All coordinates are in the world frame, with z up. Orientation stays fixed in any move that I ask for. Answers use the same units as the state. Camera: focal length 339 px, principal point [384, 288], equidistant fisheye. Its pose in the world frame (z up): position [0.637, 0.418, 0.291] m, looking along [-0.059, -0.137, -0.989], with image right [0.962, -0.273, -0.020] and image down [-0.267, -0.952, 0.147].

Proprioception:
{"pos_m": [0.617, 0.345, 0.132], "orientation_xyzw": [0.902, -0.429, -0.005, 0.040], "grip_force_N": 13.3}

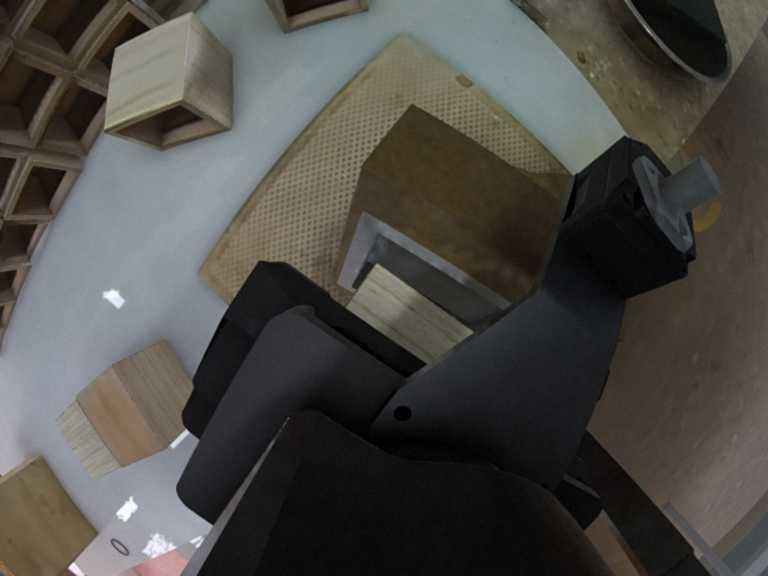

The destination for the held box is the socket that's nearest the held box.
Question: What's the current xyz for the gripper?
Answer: [0.617, 0.345, 0.132]

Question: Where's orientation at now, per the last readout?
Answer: [0.902, -0.429, -0.005, 0.040]
